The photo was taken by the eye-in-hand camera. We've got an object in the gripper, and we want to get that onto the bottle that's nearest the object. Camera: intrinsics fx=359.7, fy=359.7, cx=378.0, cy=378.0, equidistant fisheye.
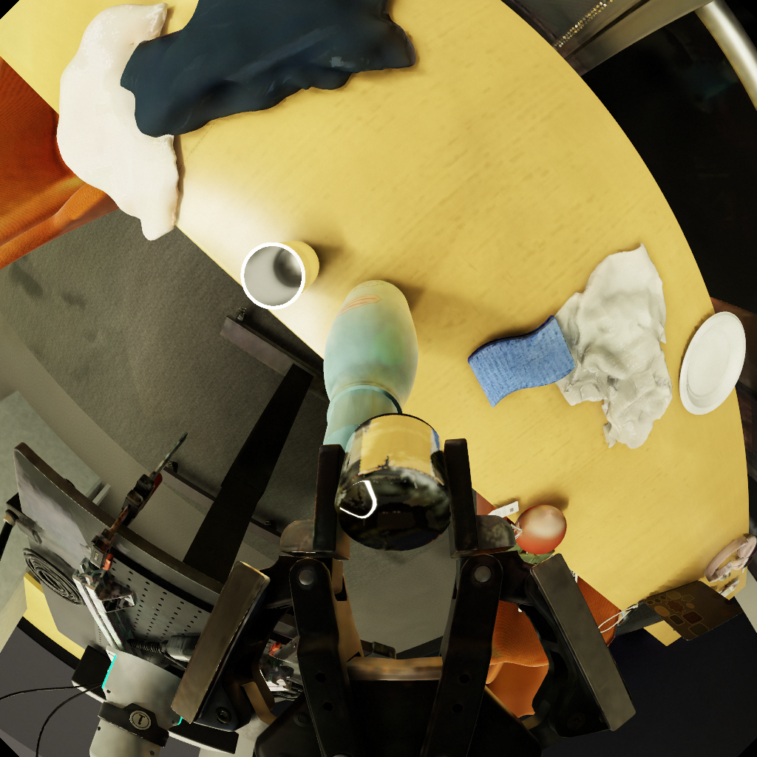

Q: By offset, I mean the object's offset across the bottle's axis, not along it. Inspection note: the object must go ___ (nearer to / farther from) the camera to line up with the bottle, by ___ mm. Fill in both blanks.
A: Farther from, 5.0 mm

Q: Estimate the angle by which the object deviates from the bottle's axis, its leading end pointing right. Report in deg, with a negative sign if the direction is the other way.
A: 1.0

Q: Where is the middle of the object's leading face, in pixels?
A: (395, 453)

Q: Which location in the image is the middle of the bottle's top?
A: (361, 459)

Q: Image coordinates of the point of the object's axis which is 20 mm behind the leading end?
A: (395, 488)

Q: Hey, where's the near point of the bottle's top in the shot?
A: (361, 424)

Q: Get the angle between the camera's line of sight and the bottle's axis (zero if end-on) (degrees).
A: 36.7

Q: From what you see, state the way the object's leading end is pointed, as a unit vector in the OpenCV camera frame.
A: [0.04, -0.42, 0.91]

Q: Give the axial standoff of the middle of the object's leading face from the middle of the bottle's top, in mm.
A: 2.5

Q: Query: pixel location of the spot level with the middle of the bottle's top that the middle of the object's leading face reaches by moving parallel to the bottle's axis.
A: (394, 449)
